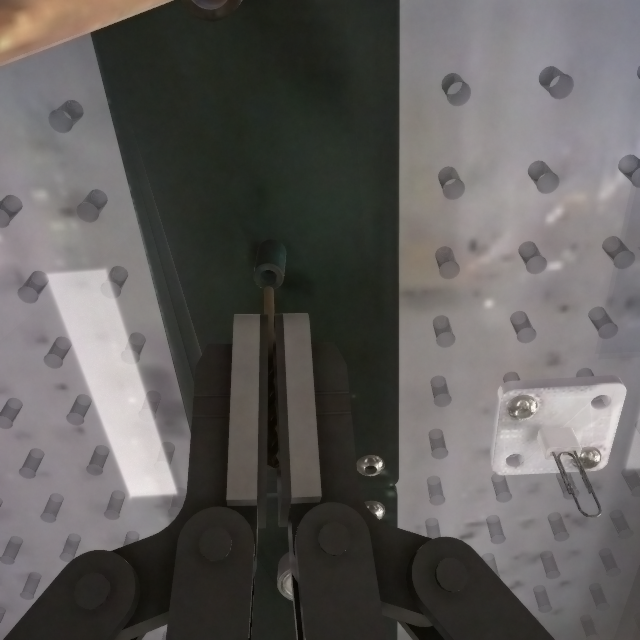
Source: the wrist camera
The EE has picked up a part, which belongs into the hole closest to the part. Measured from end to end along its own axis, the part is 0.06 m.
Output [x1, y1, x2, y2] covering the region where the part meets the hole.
[200, 250, 330, 380]
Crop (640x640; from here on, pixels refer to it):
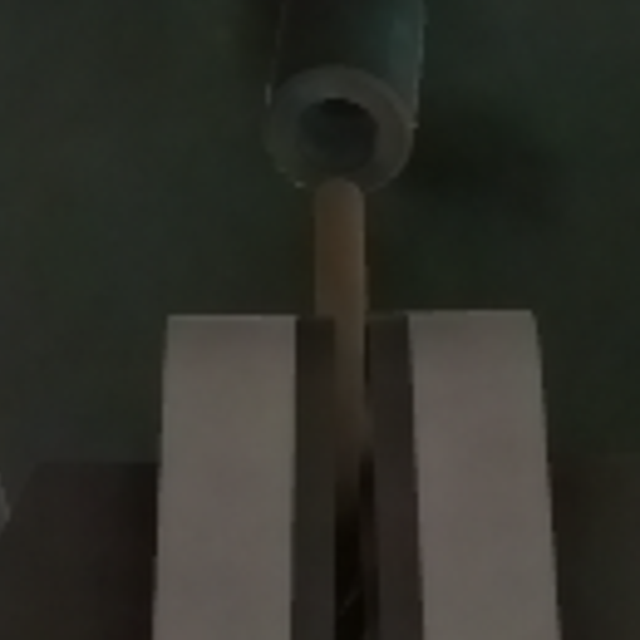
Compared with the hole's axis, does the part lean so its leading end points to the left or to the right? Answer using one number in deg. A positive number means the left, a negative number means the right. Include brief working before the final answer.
Leading end at [338, 196]
30 mm back along its center line: [347, 554]
If it were straight, that would be at [292, 550]
The difference has a component of 55.6 px to the right
At about 22.72 px/mm, that's 55.6 / 22.72 = 2.4 mm
Its back end leans asin(2.4 / 30) = 5° that way, so its leading end points to the left
So: 5
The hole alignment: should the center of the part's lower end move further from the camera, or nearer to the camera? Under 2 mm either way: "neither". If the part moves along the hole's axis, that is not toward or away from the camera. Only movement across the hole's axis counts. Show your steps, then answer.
Leading end at [338, 196], hole at [337, 136]
Gap along the axis ≈ 3.5 mm
Pushed straight in, it lands at [342, 161]
Its miss has a component of 24.8 px further from the camera
Scale that way ≈ 16.29 px/mm
Offset = 24.8 / 16.29 = 1.5 mm
So: neither
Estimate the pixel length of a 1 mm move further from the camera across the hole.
16.4
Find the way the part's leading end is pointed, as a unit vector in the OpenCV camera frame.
[-0.08, -0.57, 0.82]
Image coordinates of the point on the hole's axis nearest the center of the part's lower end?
[332, 170]
